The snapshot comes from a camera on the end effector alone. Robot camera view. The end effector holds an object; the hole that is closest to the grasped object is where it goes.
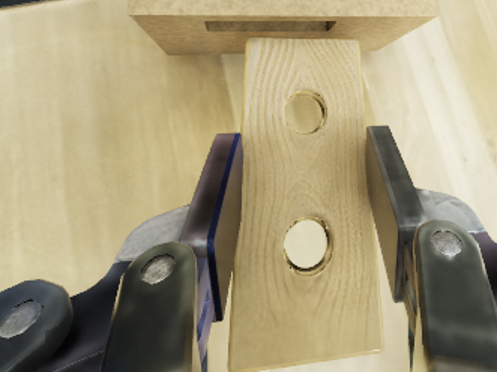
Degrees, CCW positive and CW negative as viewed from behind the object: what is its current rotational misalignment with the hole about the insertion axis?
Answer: 3°
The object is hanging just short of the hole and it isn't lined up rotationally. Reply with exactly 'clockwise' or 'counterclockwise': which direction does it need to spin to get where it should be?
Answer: clockwise
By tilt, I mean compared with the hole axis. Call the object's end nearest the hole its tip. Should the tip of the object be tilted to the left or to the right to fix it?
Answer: The tip should be tilted to the left.
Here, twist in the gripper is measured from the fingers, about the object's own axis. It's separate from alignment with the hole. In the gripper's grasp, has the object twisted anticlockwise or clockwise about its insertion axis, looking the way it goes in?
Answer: Clockwise
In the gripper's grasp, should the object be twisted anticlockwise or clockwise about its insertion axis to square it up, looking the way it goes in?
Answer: Anticlockwise
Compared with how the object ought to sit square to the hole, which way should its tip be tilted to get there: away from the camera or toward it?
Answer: Toward it
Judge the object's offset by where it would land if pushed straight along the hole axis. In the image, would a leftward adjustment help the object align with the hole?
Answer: Yes
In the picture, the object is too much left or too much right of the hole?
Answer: Too much right
